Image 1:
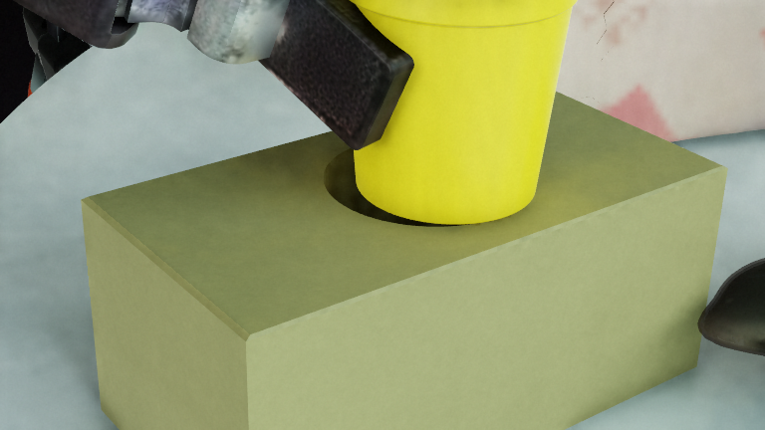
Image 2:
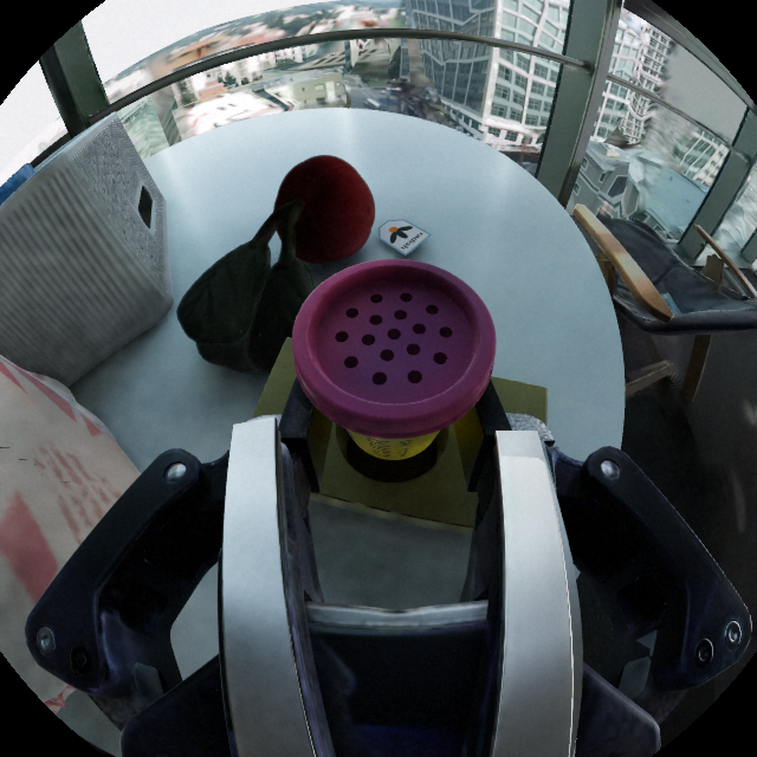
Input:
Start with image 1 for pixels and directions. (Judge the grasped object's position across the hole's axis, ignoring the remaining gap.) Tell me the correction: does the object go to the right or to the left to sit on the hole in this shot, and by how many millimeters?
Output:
To the left, 3.6 millimeters
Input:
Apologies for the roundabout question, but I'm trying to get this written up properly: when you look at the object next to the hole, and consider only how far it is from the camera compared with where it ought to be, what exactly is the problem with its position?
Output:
It's too close to the camera
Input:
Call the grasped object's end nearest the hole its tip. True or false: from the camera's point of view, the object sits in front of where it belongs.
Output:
True
